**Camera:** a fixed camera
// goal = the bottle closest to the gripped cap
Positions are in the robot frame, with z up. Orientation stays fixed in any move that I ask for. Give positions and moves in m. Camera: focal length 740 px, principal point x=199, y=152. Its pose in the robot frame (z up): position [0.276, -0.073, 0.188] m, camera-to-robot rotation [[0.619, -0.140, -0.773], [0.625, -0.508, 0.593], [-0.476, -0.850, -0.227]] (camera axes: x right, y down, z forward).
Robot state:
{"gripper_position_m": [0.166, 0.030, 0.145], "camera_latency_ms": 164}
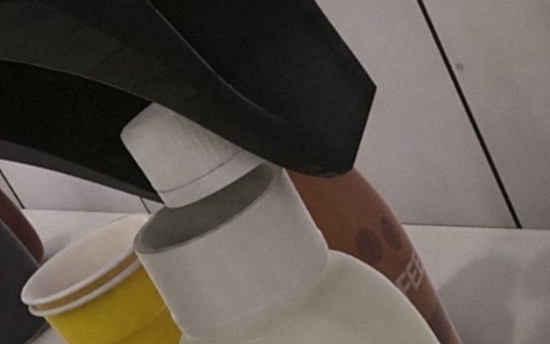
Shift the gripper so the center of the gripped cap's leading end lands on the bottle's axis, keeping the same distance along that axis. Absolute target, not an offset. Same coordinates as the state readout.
[0.164, 0.016, 0.145]
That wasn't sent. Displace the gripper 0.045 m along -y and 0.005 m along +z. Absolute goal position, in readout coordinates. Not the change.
[0.166, -0.015, 0.150]
